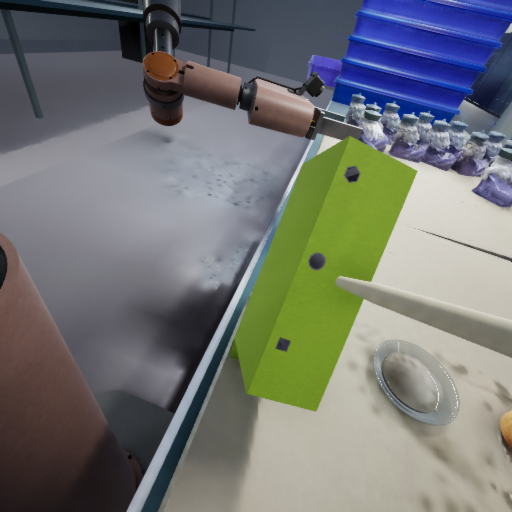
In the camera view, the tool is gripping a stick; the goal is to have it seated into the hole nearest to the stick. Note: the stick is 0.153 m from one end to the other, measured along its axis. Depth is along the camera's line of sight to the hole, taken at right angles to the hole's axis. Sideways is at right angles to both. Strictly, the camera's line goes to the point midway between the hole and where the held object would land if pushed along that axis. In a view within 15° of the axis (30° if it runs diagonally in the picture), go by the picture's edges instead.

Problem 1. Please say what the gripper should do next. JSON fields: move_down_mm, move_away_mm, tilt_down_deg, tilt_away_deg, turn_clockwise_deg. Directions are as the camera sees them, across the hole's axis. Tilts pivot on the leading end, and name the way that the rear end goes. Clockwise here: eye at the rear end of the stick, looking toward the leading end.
{"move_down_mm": -3.0, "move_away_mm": -1.4, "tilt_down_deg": 4, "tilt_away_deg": 0, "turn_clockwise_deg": 0}

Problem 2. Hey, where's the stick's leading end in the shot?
[339, 281]

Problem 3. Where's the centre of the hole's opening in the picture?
[317, 261]

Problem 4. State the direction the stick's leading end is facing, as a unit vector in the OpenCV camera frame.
[-0.19, -0.07, 0.98]

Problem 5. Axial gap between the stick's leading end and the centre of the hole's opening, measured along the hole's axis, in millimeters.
17.6 mm

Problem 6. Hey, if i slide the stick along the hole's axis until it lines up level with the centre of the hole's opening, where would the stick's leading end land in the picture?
[316, 270]
